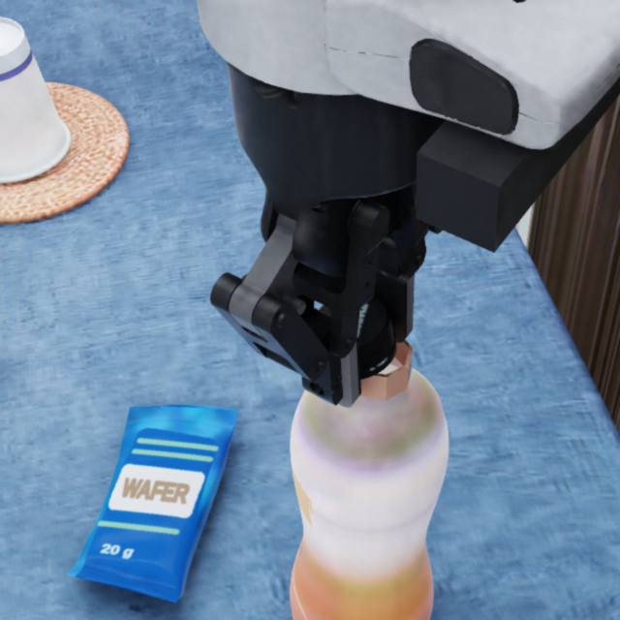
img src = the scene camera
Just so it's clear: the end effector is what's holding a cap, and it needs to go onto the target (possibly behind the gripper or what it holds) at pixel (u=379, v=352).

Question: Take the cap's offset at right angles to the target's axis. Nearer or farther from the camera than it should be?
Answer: nearer
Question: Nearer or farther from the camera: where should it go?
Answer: farther
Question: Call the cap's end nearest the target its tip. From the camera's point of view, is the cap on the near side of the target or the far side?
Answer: The near side.
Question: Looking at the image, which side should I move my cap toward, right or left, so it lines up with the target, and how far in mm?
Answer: Right, 9 mm
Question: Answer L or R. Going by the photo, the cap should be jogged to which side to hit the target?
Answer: R
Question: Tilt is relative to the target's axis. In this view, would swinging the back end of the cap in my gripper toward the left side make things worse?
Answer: Yes
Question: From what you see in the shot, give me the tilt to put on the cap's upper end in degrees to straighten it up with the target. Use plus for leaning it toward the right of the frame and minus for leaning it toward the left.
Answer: 10°
